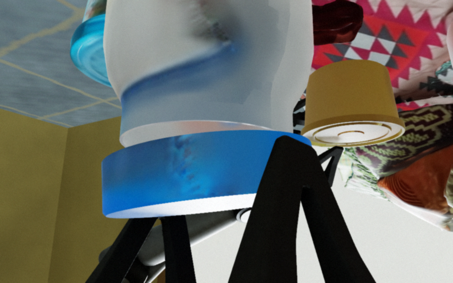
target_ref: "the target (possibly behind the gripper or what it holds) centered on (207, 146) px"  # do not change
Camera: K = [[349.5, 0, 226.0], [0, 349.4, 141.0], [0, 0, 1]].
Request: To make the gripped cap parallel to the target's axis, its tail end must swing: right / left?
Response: left

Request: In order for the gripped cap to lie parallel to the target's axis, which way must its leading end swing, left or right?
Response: right

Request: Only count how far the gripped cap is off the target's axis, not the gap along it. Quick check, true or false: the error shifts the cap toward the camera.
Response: True
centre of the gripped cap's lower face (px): (208, 159)
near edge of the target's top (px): (208, 119)
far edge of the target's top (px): (207, 163)
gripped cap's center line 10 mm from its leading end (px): (211, 185)
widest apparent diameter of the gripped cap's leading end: 209 px
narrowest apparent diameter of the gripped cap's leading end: 43 px
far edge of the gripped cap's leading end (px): (208, 175)
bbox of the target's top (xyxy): [119, 120, 292, 163]
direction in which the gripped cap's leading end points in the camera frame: [-0.11, -0.96, 0.24]
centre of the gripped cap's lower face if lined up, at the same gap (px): (207, 165)
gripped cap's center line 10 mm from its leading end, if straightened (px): (208, 185)
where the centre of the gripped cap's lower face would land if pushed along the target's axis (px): (209, 139)
